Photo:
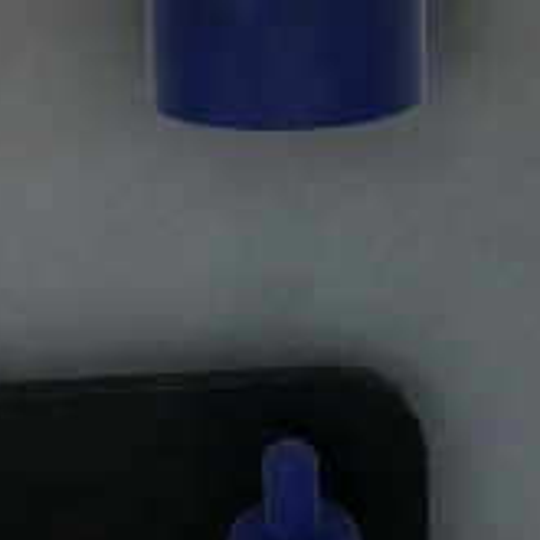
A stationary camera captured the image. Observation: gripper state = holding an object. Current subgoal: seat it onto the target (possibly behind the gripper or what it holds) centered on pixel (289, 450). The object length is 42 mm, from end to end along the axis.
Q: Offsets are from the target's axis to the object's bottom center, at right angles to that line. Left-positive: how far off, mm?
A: -1.5 mm

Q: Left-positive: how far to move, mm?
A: 1.5 mm

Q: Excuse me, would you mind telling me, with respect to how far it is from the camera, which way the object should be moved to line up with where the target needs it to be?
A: Farther from the camera

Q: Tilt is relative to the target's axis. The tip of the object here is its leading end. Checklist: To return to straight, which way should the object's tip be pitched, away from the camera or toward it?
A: The tip should be pitched 6° away from the camera.
